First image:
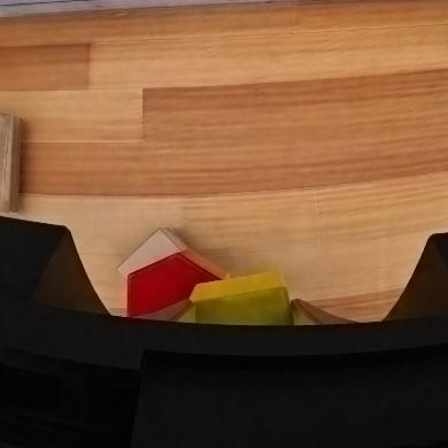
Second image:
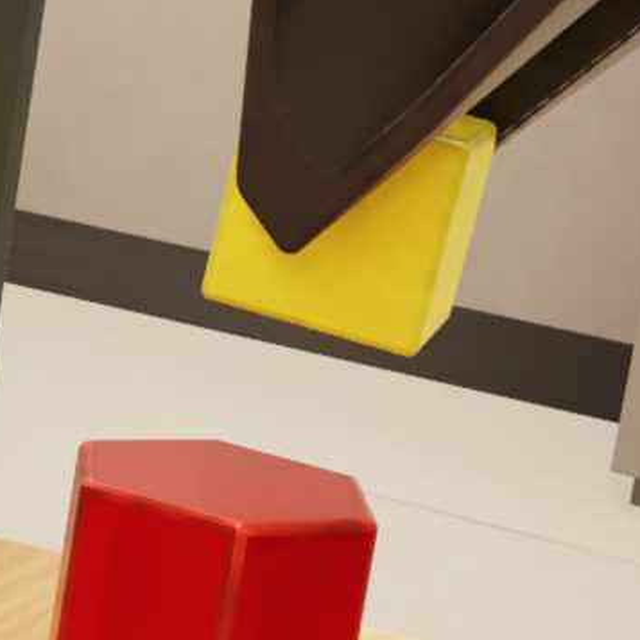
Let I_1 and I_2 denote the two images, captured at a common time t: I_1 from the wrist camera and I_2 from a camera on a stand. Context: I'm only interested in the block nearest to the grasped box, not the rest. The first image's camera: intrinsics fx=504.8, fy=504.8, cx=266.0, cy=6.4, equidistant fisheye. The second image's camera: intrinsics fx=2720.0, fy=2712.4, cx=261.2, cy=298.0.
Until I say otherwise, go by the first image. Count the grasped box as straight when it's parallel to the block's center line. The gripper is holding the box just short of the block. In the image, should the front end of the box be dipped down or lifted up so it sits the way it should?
down
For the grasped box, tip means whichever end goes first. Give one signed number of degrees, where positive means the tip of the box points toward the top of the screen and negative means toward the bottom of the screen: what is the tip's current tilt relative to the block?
5
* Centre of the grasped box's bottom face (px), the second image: (326, 310)
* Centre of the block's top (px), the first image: (175, 306)
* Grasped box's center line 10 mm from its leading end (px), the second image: (345, 239)
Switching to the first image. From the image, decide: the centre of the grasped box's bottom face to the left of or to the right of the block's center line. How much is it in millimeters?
Right, 26 mm
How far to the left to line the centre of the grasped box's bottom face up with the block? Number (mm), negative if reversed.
26
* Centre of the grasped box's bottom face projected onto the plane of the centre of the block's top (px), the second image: (303, 445)
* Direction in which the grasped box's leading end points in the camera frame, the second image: [-0.24, 0.95, 0.21]
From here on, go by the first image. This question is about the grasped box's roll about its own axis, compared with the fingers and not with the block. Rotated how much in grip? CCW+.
+12°
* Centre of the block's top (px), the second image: (225, 477)
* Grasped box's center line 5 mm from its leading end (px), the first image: (246, 321)
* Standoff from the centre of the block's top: 19 mm
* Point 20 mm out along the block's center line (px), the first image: (167, 315)
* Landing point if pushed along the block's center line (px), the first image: (246, 308)
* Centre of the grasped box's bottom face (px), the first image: (246, 317)
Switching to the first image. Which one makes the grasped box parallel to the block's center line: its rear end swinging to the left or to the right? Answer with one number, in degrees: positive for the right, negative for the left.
0
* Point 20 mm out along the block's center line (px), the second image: (250, 325)
